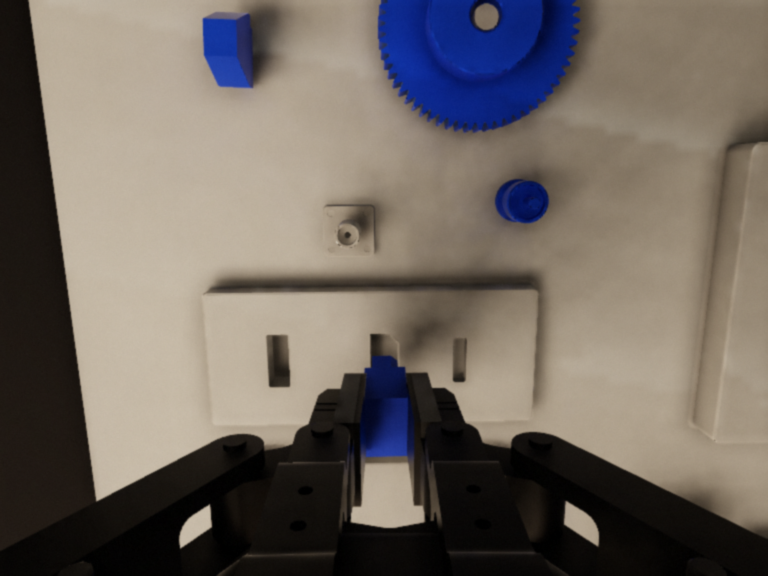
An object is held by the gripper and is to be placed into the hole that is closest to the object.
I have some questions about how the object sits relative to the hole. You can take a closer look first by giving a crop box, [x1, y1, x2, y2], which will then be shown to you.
[310, 280, 450, 420]
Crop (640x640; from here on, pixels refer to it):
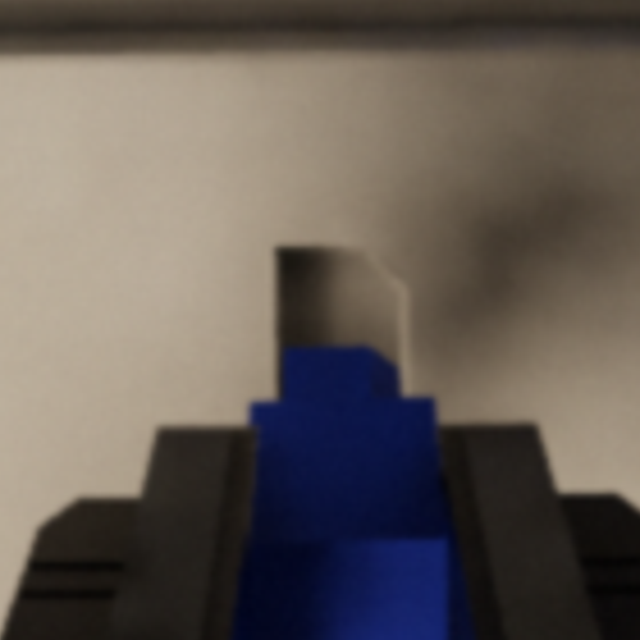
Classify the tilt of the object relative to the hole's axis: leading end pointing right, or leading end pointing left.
Right
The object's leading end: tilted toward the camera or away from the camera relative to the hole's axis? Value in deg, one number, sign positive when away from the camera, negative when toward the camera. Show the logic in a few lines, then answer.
Leading end at (344, 443)
20 mm back along its center line: (347, 618)
If it were straight, that would be at (352, 558)
The difference has a component of 62.8 px away from the camera
At about 14.34 px/mm, that's 62.8 / 14.34 = 4.4 mm
Its rear end leans asin(4.4 / 20) = 13° that way, so its leading end points toward the camera
=> -13
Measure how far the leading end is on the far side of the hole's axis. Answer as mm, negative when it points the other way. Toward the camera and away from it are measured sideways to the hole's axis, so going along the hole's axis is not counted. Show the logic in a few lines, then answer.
Leading end at (344, 443), hole at (342, 362)
Gap along the axis ≈ 12.0 mm
Pushed straight in, it lands at (341, 385)
Its miss has a component of 23.0 px away from the camera
Scale that way ≈ 12.21 px/mm
Offset = 23.0 / 12.21 = 1.9 mm
=> 1.9
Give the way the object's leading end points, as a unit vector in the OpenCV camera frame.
[-0.01, -0.42, 0.91]
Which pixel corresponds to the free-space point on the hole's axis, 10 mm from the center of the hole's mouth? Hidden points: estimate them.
(345, 408)
